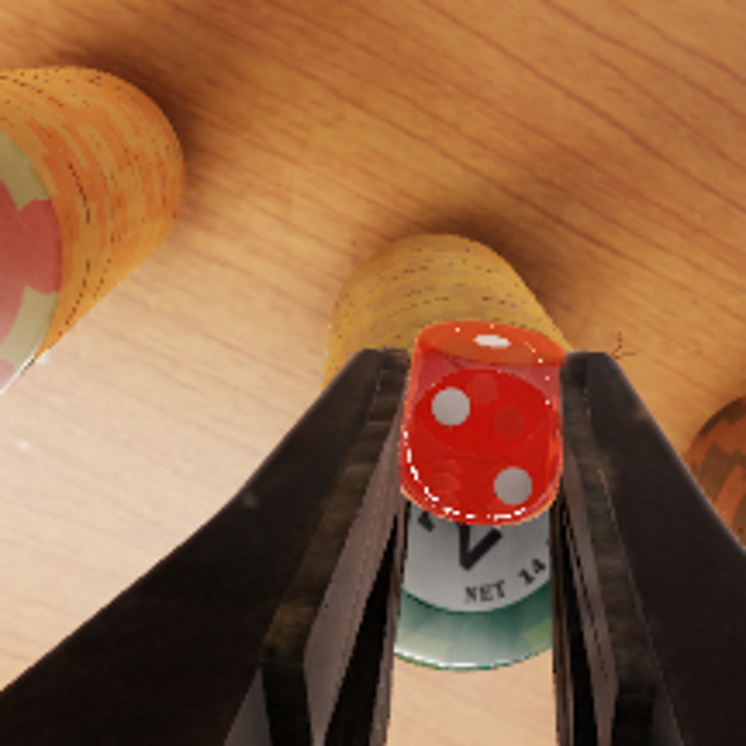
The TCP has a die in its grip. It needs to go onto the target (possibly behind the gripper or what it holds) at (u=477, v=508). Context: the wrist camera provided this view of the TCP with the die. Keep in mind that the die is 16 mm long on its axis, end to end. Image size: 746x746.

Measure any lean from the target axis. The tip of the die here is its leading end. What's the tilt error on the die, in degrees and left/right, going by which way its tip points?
7° right

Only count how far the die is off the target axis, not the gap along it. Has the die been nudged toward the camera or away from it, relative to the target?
Toward it

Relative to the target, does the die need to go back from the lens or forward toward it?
Back from the lens, 14.6 mm.

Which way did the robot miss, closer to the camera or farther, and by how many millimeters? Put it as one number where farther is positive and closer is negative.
-14.6 mm

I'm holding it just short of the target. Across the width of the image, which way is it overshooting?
To the right.

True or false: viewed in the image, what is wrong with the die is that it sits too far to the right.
True

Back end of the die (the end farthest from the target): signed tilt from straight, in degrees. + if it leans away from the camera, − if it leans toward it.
-3°

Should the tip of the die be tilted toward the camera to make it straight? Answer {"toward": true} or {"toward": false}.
{"toward": true}

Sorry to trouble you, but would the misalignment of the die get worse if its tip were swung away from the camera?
Yes
